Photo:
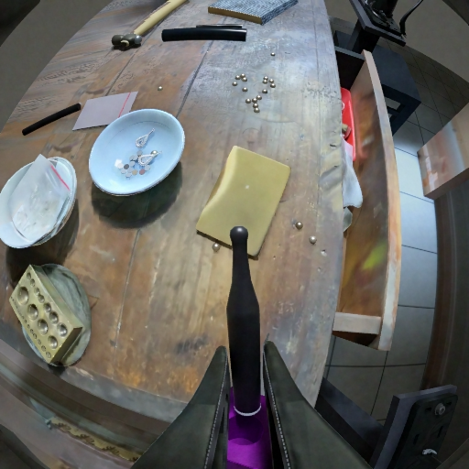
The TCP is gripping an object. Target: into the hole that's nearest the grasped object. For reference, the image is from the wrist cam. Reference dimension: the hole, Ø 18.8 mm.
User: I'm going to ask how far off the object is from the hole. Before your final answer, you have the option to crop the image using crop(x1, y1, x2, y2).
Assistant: crop(150, 299, 320, 469)
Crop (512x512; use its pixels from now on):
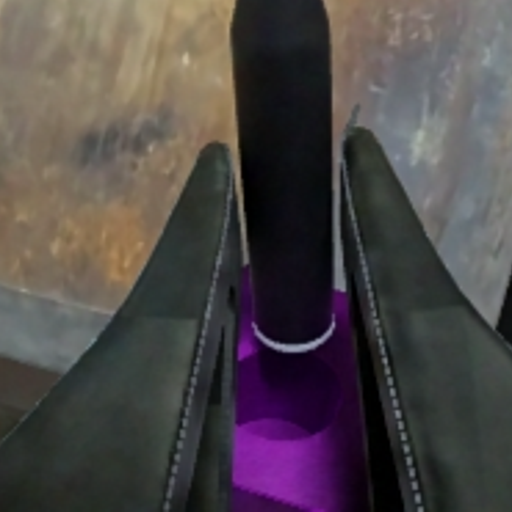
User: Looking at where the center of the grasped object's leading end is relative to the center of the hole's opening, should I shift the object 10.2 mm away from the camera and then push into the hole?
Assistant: Not yet. That move goes the wrong way. Swing the object's back end 7° right and 5° towards the camera, pivoting on its leading end. Move the object 10.2 mm towards the camera. Then push it straight in.
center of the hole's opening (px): (282, 392)
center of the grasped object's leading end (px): (294, 330)
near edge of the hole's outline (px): (273, 440)
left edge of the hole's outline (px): (222, 383)
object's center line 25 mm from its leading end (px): (289, 224)
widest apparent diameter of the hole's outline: 121 px
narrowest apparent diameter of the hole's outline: 93 px
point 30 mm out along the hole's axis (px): (300, 285)
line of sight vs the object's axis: 40°
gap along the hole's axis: 4.7 mm
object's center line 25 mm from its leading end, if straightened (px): (309, 234)
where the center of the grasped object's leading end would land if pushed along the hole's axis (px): (292, 345)
